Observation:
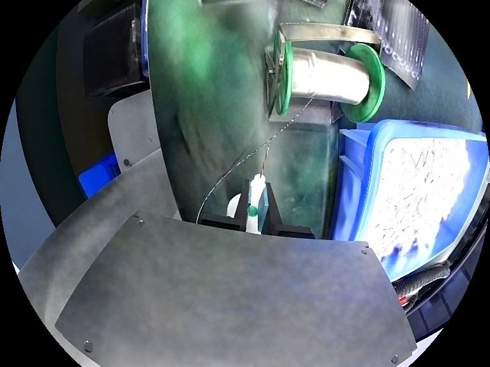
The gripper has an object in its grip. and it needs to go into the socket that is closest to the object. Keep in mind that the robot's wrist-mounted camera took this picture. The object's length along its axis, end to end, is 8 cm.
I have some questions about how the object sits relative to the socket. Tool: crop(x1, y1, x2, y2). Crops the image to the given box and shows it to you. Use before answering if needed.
crop(210, 150, 310, 250)
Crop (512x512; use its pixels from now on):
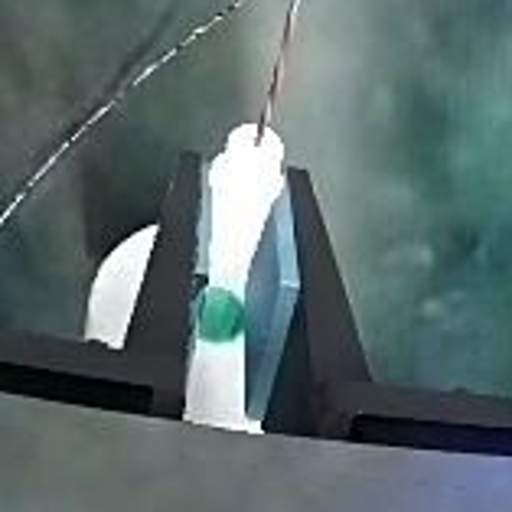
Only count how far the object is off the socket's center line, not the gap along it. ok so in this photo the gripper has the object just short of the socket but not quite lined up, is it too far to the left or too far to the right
too far to the left
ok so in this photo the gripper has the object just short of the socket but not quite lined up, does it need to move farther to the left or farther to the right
farther to the right
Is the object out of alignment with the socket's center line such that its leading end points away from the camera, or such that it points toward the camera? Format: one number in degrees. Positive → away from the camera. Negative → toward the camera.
9
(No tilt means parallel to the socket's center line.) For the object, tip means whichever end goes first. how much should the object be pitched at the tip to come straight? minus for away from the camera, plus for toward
+9°
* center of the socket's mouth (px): (215, 314)
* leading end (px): (225, 244)
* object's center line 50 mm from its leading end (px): (272, 89)
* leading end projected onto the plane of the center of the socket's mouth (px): (202, 316)
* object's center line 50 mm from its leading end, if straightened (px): (285, 56)
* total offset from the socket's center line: 3 mm
